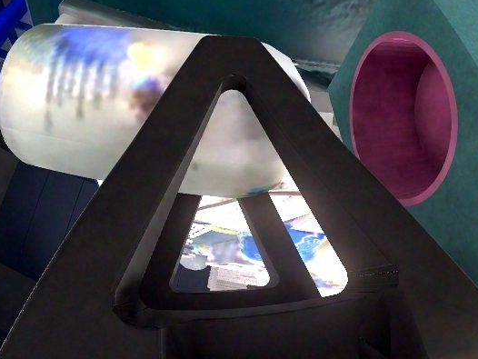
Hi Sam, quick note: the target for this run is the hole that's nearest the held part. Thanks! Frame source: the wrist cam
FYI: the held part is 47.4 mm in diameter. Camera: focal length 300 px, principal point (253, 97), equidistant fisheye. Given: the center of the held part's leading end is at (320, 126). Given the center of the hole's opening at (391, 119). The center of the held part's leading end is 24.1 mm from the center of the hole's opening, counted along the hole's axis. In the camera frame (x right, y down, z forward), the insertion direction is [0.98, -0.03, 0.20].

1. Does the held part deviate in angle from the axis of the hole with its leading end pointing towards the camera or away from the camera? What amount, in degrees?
Towards, 6°
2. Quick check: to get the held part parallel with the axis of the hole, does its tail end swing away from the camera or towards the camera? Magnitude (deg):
Towards, 6°
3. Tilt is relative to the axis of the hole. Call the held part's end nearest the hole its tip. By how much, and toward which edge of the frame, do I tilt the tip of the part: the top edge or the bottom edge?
9° toward the top edge
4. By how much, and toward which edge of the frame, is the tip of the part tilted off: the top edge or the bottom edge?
9° toward the bottom edge
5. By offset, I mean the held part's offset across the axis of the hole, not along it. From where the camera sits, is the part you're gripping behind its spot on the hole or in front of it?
Behind
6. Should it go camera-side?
Yes.
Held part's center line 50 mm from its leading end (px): (158, 109)
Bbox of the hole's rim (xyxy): [352, 38, 451, 199]
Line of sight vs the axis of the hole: 52°
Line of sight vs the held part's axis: 72°
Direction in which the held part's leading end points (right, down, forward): [0.99, 0.11, 0.09]
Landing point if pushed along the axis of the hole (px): (382, 121)
